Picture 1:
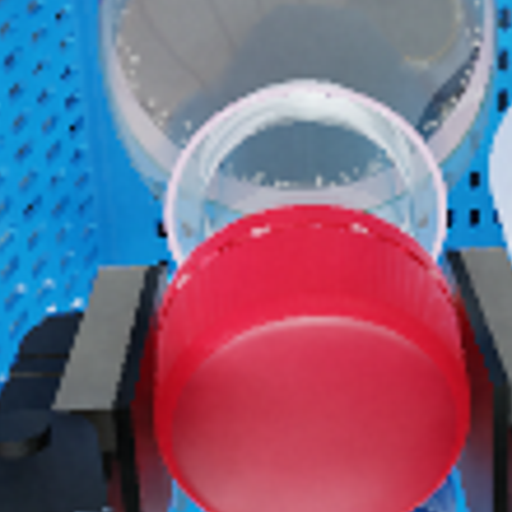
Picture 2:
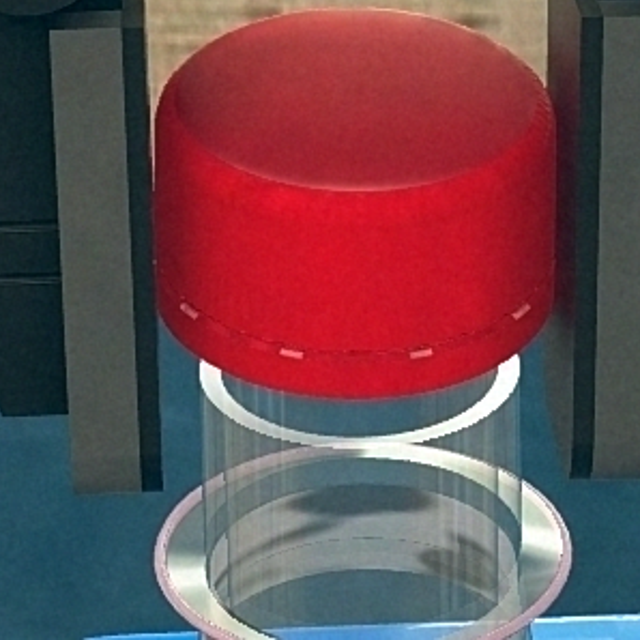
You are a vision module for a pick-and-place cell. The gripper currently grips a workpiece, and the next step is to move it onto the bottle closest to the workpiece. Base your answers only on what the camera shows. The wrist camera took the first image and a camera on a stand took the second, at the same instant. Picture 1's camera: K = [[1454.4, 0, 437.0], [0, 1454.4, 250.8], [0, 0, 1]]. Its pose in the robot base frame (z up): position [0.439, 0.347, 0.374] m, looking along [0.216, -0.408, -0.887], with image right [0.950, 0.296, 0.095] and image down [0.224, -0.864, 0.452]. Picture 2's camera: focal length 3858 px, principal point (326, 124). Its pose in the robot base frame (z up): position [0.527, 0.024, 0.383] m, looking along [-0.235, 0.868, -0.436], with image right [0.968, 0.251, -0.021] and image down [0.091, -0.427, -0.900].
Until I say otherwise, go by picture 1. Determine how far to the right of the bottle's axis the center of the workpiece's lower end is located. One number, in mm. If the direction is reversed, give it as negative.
0
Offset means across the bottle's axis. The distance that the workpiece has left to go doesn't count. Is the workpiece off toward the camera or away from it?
away
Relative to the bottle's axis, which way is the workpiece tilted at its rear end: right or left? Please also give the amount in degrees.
1 degree right
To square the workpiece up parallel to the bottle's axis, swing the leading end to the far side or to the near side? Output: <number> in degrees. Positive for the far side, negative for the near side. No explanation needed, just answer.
5
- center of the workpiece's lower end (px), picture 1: (308, 331)
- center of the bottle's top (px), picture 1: (310, 285)
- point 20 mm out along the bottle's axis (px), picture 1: (314, 384)
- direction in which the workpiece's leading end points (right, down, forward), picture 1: [-0.12, -0.53, 0.84]
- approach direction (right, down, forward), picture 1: [-0.10, -0.45, 0.89]
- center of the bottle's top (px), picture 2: (359, 366)
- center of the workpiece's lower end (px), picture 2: (353, 286)
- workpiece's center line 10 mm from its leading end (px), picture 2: (354, 174)
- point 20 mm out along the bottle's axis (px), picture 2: (354, 134)
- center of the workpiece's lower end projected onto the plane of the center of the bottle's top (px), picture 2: (355, 374)
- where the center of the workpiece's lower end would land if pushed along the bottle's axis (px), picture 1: (307, 295)
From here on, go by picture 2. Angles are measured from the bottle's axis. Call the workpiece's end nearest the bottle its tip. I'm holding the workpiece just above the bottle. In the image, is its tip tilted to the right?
No
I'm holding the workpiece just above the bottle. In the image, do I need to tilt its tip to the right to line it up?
Yes
